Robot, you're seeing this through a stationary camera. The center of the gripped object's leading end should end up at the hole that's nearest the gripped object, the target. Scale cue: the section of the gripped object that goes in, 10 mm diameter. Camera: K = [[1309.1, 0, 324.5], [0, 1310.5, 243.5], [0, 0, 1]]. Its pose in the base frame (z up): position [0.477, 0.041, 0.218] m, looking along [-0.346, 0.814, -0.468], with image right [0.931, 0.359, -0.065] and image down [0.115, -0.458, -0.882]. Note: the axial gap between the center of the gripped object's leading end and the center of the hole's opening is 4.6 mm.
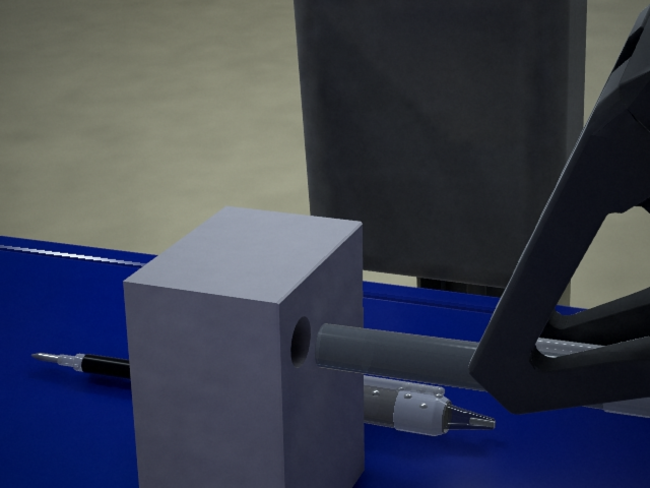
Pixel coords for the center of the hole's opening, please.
[300, 342]
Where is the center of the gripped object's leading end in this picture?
[322, 345]
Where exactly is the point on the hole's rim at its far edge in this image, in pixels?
[309, 343]
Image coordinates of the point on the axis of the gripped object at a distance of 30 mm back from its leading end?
[451, 362]
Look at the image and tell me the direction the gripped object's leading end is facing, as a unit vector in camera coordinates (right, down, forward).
[-0.94, -0.10, 0.34]
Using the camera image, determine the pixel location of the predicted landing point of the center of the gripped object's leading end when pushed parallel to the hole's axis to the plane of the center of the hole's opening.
[303, 342]
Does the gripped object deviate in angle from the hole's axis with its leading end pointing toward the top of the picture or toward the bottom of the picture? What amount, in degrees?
Down, 1 degree
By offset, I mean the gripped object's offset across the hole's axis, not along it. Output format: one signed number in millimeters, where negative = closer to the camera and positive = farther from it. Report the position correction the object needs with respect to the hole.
-2
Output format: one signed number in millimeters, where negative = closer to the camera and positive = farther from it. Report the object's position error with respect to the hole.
2
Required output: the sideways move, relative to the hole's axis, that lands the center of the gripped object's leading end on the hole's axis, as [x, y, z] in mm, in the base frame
[0.0, -1.3, 0.9]
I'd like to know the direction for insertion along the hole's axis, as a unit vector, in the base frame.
[-1.00, 0.00, 0.00]
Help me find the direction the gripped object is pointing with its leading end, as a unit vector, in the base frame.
[-1.00, -0.01, -0.01]
